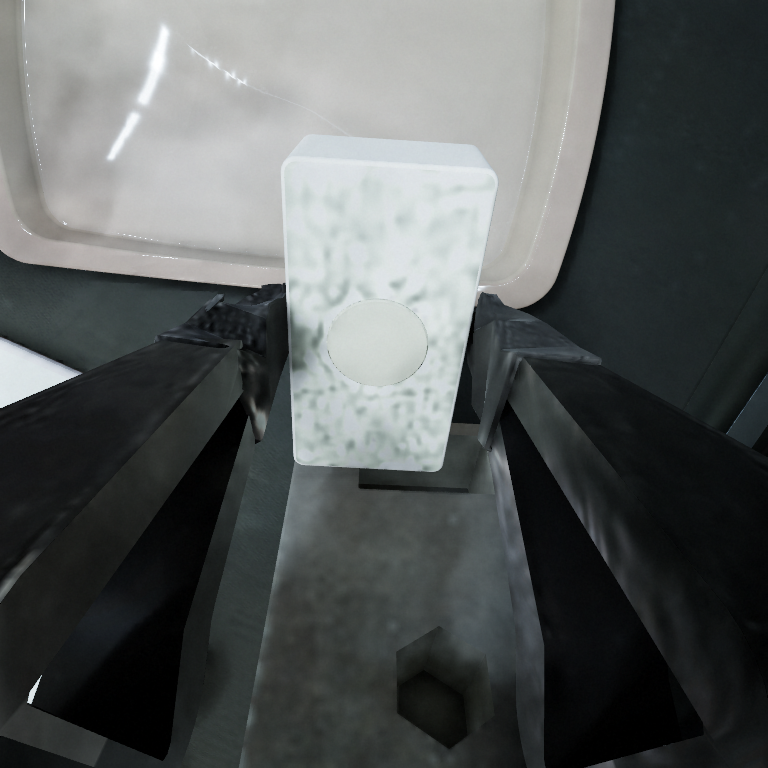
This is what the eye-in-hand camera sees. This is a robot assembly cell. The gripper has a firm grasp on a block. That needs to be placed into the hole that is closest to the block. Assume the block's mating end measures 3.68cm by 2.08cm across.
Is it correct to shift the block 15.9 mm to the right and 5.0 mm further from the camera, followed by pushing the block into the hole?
No. Swing the block's tail end 4.2° nearer to the camera, pivoting on its leading end. Then make that move, and guide it straight in.
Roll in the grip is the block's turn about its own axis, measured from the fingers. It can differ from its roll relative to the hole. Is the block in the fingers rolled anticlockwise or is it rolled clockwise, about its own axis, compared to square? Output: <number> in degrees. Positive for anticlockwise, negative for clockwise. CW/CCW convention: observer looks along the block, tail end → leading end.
-0.3
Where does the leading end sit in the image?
x=369, y=440
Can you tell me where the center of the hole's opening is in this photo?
x=425, y=460
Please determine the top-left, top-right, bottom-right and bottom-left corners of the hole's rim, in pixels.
x=361, y=430, x=483, y=436, x=496, y=494, x=358, y=488
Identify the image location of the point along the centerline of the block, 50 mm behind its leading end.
x=380, y=260
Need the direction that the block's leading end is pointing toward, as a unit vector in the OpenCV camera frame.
[-0.06, 0.80, 0.60]
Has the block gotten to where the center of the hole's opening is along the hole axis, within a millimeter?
No
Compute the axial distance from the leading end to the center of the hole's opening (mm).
10.6 mm
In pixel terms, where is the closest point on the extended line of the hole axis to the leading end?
x=430, y=435
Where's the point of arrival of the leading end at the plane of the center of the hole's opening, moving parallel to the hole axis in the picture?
x=367, y=466
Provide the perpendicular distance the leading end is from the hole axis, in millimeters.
16.6 mm
